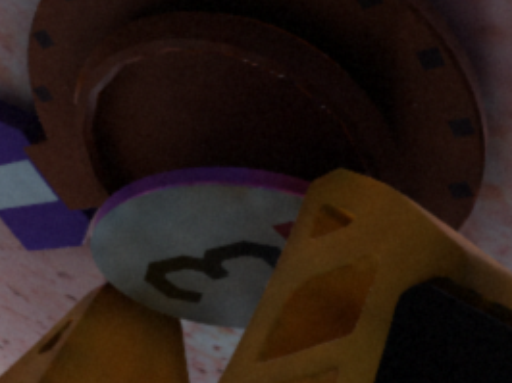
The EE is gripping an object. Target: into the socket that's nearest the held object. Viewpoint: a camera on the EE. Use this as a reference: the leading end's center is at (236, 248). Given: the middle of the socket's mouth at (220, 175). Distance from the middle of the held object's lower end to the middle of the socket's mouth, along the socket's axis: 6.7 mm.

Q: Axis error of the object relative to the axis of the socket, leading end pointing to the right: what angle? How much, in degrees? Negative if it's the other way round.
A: -16
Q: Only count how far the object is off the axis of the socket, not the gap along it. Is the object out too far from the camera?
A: Yes
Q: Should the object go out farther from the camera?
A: No
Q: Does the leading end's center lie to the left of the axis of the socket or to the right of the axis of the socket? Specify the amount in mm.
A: right, 6.5 mm
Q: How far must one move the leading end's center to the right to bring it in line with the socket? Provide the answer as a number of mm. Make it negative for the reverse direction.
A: -6.5
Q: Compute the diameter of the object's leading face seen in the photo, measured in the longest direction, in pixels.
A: 286 px
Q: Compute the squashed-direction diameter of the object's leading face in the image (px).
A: 145 px
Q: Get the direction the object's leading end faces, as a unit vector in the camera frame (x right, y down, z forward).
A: [0.12, -0.68, 0.72]
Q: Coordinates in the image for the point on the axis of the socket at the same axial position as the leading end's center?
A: (203, 208)
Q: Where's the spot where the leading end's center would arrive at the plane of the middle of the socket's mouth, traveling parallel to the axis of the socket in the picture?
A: (251, 215)
